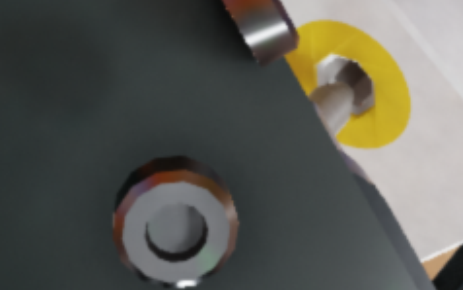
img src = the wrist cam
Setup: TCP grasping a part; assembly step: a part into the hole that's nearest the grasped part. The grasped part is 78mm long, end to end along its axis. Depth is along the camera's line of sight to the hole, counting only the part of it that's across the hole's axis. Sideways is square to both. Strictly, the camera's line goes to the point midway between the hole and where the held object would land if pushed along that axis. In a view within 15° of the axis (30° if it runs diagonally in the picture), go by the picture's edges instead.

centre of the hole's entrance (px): [344, 85]
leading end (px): [343, 91]
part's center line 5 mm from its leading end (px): [329, 106]
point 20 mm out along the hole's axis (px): [282, 149]
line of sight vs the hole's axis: 46 degrees
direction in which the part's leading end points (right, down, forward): [0.49, -0.52, 0.70]
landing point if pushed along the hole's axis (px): [346, 88]
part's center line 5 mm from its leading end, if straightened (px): [329, 106]
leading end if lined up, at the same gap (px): [341, 89]
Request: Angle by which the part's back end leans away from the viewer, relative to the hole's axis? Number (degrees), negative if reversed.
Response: -2
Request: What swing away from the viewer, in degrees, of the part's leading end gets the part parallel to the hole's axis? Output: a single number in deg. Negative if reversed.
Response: -2
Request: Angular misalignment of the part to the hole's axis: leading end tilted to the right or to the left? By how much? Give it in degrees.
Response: left, 1 degree
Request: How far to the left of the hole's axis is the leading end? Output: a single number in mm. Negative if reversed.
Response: -1
